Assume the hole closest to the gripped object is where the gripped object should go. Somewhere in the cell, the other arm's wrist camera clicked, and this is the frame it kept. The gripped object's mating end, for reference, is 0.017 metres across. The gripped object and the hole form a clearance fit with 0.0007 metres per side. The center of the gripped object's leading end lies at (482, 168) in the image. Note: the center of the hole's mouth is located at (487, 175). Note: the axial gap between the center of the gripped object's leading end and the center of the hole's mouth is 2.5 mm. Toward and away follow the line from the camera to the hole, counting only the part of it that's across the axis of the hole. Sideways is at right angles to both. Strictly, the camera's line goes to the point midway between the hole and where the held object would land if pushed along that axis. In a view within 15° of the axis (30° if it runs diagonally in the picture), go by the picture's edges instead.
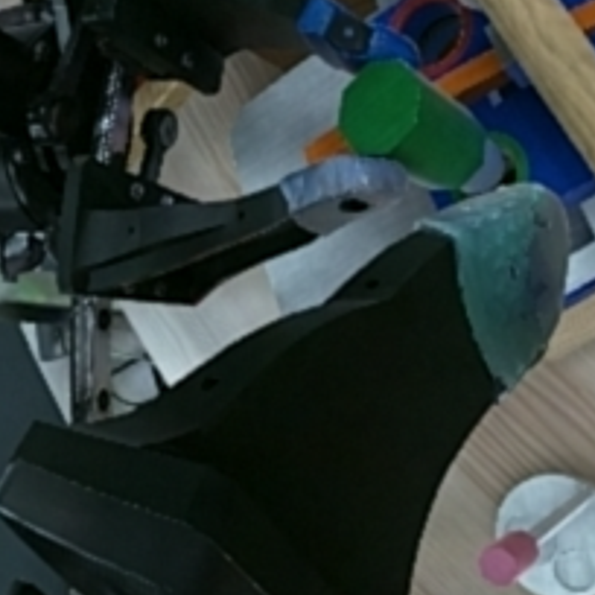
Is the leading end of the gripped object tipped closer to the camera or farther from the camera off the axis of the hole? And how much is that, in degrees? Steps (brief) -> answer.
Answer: If it were straight, the gripped object would be seen about 26° from end-on
It's seen about 27° from end-on
Its rear end leans 27 - 26 = 1° farther from the camera, so its leading end points closer to the camera
So: Closer, 1 degree
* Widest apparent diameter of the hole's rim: 66 px
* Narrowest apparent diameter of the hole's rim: 57 px
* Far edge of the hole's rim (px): (463, 161)
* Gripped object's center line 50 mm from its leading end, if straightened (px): (405, 124)
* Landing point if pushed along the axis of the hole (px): (485, 170)
